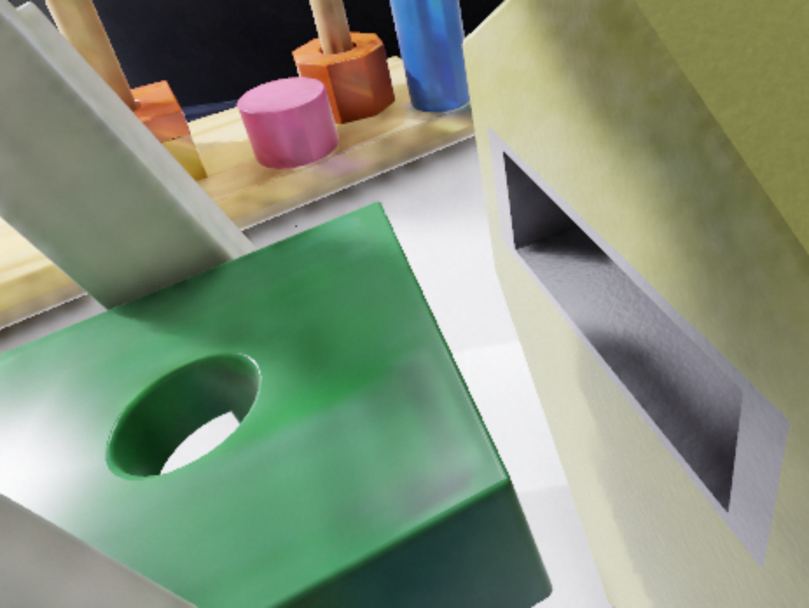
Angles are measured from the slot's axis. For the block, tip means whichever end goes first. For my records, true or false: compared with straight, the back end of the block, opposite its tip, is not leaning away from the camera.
False

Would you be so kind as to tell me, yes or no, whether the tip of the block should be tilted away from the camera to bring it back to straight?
Yes

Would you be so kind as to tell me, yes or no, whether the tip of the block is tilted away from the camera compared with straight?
No

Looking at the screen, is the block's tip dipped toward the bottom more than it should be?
No

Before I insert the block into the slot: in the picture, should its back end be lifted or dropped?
Lifted
